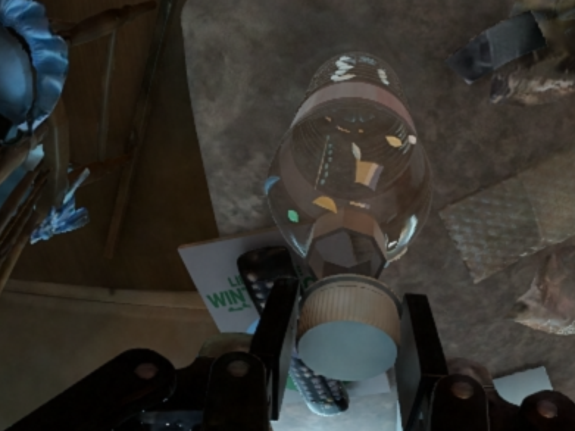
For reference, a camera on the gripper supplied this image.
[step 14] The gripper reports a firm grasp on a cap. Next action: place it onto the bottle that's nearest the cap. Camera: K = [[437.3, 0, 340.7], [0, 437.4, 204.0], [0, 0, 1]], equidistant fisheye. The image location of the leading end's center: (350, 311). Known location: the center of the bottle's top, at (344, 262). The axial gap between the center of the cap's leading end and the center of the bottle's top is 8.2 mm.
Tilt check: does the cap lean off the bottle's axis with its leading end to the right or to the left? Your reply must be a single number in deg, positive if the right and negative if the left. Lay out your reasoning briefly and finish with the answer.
Leading end at (350, 311)
10 mm back along its center line: (348, 337)
If it were straight, that would be at (349, 336)
The difference has a component of 0.6 px to the left
At about 3.62 px/mm, that's 0.6 / 3.62 = 0.2 mm
Its rear end leans asin(0.2 / 10) = 1° that way, so its leading end points to the right
=> 1
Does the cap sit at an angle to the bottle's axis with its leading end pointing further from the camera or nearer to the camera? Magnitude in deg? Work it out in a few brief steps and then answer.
If it were straight, the cap would be seen about 43° from end-on
It's seen about 47° from end-on
Its rear end leans 47 - 43 = 4° further from the camera, so its leading end points nearer to the camera
=> Nearer, 4°
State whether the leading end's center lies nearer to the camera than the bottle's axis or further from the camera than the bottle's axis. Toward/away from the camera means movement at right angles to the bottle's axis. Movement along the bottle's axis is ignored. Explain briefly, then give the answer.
Leading end at (350, 311), bottle at (344, 262)
Gap along the axis ≈ 8.2 mm
Pushed straight on, it lands at (351, 293)
Its miss has a component of 30.9 px further from the camera
Scale that way ≈ 2.6 px/mm
Offset = 30.9 / 2.6 = 11.9 mm
=> Further
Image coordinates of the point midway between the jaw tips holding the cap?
(349, 313)
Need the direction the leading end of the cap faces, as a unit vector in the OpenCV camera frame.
[0.07, -0.54, 0.84]
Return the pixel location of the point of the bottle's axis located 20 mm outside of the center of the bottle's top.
(341, 308)
